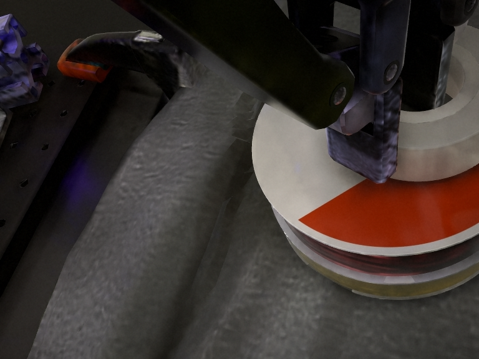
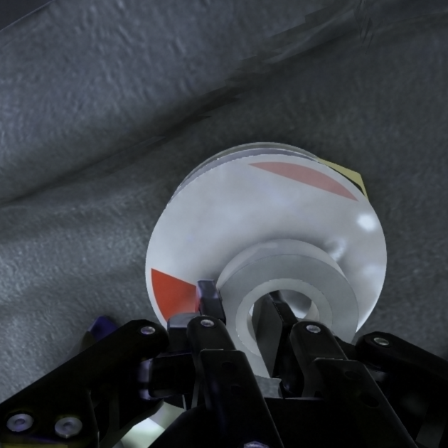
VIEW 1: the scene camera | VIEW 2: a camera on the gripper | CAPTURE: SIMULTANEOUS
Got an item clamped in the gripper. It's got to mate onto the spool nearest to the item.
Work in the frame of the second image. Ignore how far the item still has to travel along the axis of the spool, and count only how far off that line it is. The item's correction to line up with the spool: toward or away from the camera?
Toward
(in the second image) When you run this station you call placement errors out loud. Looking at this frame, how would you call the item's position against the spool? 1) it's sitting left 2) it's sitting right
2
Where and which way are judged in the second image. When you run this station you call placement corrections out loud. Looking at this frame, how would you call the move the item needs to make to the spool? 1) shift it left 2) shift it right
1
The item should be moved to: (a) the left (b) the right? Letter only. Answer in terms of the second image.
a
